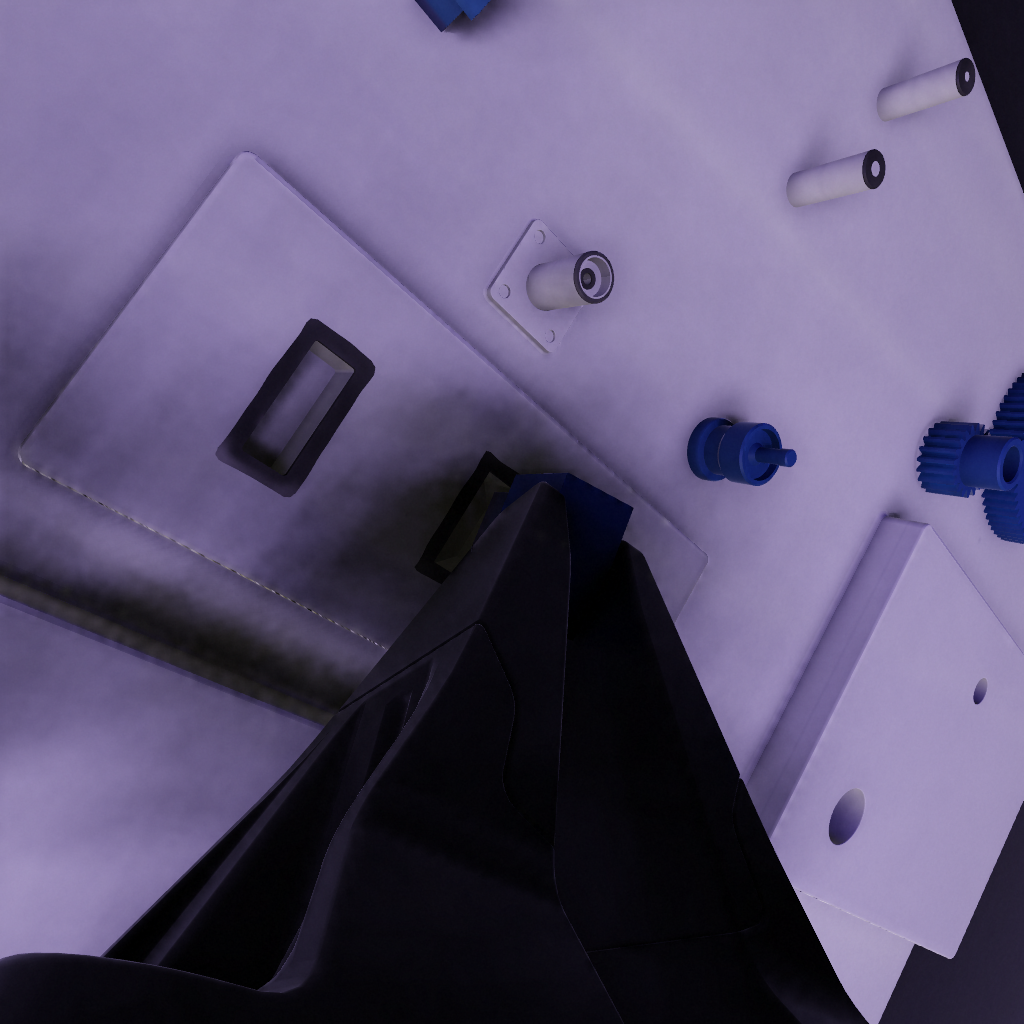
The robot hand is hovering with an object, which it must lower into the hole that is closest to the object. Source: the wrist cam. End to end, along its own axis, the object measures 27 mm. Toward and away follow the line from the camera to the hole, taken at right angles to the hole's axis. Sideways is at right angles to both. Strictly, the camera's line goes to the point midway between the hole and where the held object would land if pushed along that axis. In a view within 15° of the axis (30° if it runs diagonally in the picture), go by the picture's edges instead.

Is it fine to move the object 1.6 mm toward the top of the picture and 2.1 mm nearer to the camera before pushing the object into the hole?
Not yet. Tilt the object's rear end 5° toward the bottom of the picture and 8° further from the camera, pivoting on its leading end. Then make that move, and push it straight in.
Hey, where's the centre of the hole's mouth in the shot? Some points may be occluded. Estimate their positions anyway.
[482, 528]
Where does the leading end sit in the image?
[495, 544]
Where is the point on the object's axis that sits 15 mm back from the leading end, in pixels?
[535, 551]
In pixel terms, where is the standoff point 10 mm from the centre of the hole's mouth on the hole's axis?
[512, 540]
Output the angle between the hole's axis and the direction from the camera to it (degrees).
31
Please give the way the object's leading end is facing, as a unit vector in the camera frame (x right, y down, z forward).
[-0.43, -0.03, 0.90]
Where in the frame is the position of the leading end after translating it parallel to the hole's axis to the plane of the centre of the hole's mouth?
[488, 541]
